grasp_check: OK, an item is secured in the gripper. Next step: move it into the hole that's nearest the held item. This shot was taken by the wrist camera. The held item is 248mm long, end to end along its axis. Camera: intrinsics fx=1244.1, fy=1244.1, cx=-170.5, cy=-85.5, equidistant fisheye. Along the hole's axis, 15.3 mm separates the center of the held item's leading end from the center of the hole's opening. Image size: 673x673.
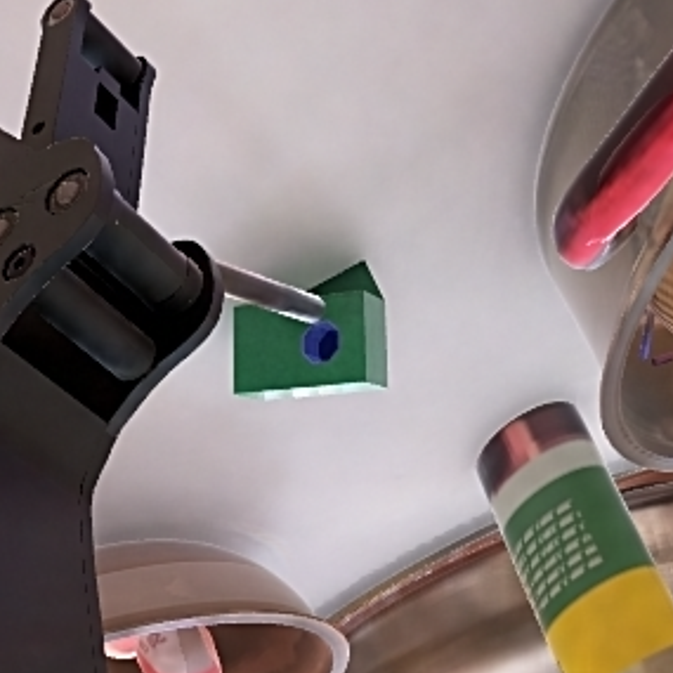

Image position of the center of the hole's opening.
[320, 342]
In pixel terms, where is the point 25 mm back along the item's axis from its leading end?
[287, 300]
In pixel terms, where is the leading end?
[314, 309]
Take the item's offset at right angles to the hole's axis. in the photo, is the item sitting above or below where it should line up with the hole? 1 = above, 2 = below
1
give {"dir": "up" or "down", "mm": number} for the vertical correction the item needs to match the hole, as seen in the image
{"dir": "down", "mm": 9}
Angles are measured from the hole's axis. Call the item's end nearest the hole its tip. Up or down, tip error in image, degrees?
Up 2°
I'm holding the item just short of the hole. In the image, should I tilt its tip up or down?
Down
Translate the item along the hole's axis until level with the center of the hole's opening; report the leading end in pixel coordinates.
[329, 315]
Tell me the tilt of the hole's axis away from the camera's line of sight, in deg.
19
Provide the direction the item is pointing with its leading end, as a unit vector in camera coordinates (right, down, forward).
[0.64, 0.37, 0.67]
